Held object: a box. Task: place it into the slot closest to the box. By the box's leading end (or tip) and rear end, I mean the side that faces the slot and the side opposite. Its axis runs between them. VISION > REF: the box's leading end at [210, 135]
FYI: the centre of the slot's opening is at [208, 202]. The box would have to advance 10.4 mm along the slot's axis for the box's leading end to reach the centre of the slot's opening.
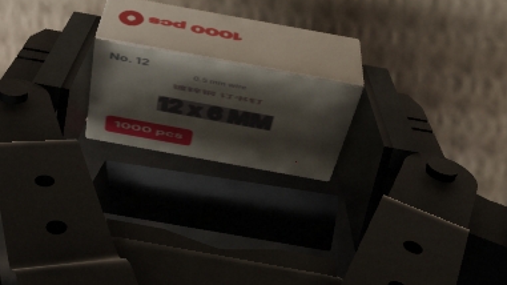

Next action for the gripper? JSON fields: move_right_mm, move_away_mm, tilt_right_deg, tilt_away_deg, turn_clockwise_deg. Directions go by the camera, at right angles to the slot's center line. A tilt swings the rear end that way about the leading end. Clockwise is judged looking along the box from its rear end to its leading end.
{"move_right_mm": -1.3, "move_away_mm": -10.0, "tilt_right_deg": -11, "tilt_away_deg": 10, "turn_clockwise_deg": 10}
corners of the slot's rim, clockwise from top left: [105, 160], [339, 195], [330, 251], [77, 208]
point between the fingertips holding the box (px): [221, 84]
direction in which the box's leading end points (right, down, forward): [-0.15, 0.82, 0.55]
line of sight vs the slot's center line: 46.5°
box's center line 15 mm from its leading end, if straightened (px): [207, 81]
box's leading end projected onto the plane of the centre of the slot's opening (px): [212, 170]
